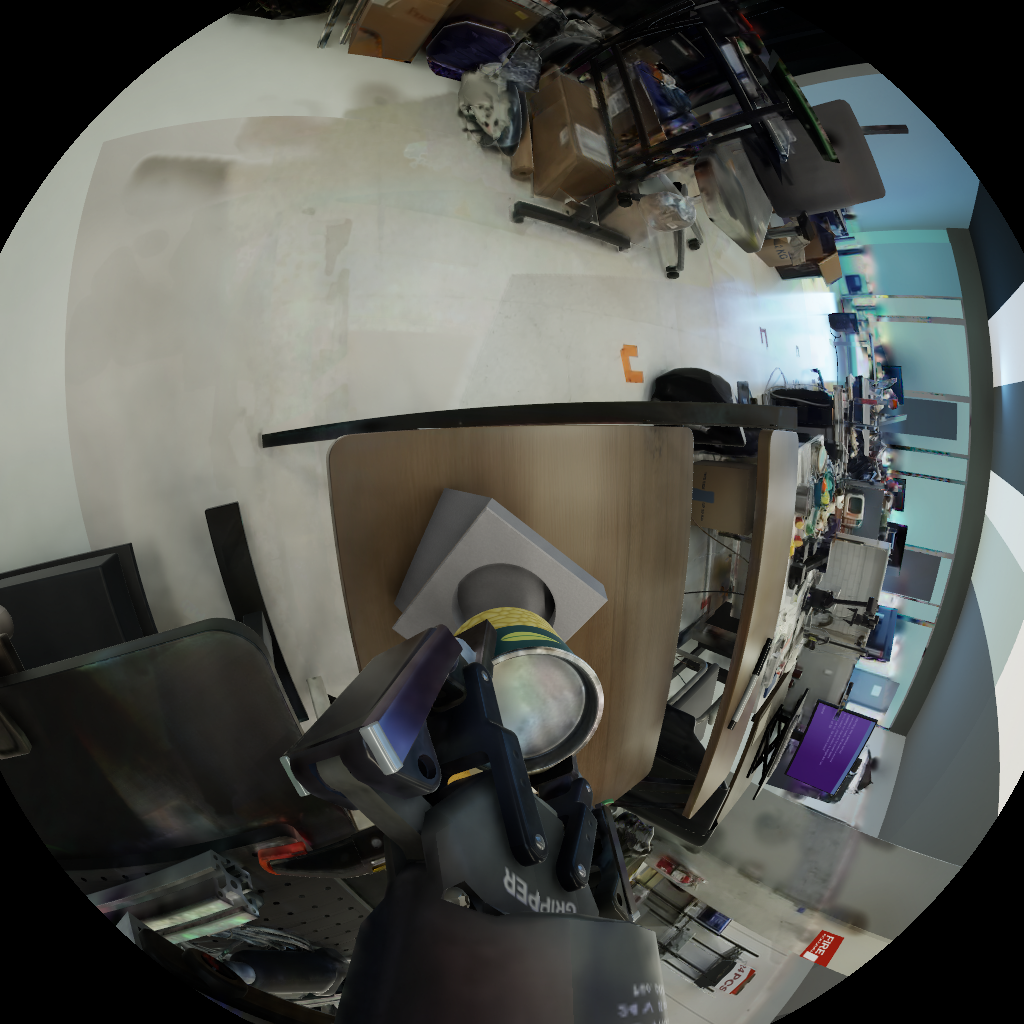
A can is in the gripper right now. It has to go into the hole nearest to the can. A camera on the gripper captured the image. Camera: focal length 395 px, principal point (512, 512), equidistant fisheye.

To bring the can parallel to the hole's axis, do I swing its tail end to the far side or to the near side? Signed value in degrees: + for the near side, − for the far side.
-13

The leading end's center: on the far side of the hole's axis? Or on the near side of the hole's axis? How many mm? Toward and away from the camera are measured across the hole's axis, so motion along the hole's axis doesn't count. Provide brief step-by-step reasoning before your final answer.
Leading end at (504, 661), hole at (502, 611)
Gap along the axis ≈ 37.2 mm
Pushed straight in, it lands at (510, 626)
Its miss has a component of 12.9 px to the far side
Scale that way ≈ 1.4 px/mm
Offset = 12.9 / 1.4 = 9.2 mm
Answer: 9.2 mm to the far side

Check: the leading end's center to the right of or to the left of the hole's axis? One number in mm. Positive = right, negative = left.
6.5
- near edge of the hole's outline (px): (512, 564)
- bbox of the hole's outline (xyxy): [451, 563, 555, 654]
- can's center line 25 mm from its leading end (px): (513, 684)
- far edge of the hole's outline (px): (494, 653)
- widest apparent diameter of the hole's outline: 105 px
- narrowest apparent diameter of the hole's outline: 90 px
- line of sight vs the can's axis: 28°
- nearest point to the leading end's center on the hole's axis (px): (494, 645)
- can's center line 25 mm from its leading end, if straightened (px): (498, 691)
